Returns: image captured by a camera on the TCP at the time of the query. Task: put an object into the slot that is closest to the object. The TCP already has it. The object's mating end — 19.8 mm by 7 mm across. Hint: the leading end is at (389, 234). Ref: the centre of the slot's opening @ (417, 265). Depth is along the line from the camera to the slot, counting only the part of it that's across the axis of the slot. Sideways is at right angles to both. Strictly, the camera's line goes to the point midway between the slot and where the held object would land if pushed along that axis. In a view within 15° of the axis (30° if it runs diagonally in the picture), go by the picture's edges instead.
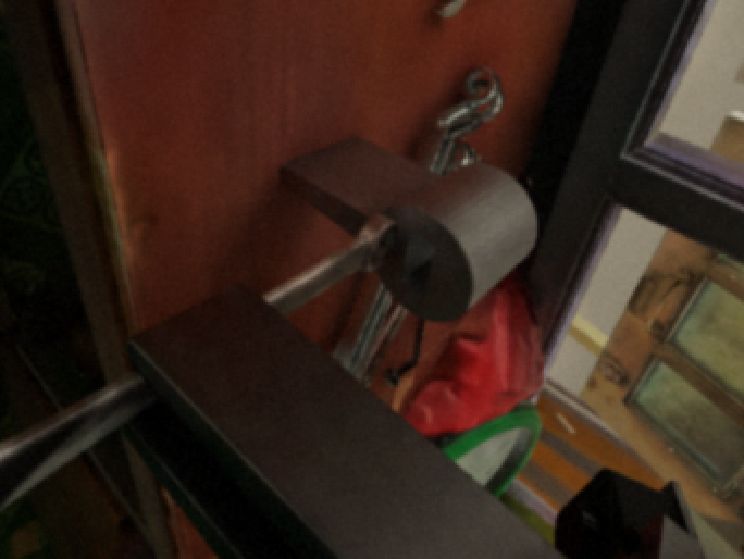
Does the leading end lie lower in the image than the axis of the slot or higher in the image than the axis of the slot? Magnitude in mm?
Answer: Higher, 14 mm

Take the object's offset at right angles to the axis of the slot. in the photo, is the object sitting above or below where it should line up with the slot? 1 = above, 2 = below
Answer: 1

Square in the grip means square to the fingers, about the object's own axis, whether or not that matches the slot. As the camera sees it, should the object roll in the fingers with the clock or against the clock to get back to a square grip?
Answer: with the clock

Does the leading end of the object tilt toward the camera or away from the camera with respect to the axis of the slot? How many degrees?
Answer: Away, 13°

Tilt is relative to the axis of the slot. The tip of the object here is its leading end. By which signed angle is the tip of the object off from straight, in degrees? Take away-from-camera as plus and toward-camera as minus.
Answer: +13°

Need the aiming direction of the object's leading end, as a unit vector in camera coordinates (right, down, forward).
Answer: [0.51, -0.21, 0.83]

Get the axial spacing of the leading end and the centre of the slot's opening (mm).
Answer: 2 mm

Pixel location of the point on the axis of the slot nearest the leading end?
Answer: (414, 267)

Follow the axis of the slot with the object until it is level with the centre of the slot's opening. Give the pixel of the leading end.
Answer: (392, 232)
